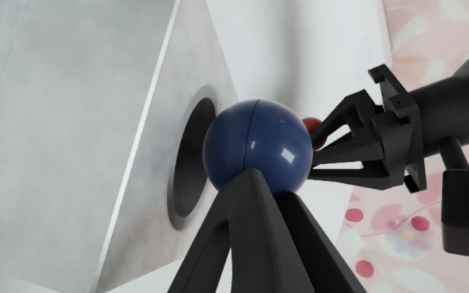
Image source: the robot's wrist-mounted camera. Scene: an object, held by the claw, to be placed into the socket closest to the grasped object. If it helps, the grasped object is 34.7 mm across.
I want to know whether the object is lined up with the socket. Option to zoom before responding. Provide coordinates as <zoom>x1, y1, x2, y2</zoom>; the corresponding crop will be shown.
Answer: <zoom>160, 0, 390, 230</zoom>
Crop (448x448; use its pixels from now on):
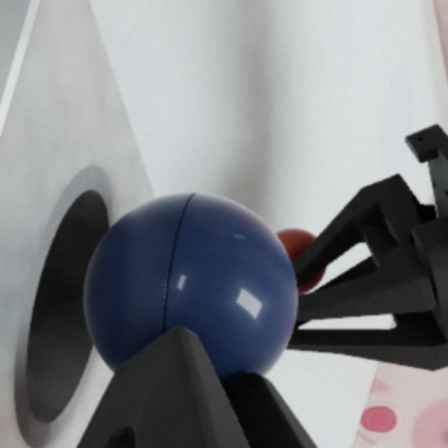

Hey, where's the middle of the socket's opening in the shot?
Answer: (74, 306)

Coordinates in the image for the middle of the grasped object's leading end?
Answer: (90, 287)

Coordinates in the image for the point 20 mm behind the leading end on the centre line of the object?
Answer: (204, 300)

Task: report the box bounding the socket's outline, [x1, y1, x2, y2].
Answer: [26, 189, 109, 424]

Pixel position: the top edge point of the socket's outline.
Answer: (98, 192)

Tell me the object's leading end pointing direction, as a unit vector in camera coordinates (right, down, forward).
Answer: [-0.96, -0.10, 0.26]

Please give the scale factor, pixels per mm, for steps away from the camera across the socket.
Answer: 1.6

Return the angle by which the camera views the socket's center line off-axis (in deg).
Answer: 74

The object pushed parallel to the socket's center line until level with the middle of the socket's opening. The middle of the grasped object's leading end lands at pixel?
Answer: (78, 285)

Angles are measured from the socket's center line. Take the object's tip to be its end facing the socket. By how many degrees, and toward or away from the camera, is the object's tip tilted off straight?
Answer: 5 degrees, away from the camera.

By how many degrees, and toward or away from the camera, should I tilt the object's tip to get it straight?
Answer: 5 degrees, toward the camera.

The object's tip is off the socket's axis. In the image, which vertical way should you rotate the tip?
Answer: Up

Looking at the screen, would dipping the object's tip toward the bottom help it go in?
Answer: No

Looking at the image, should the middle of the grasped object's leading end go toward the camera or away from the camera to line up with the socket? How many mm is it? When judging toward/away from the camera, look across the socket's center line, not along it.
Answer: 0.3 mm away

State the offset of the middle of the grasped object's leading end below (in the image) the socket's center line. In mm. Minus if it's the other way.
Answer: -3.9

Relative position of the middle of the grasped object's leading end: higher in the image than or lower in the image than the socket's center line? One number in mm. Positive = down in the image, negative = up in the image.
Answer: -3.9
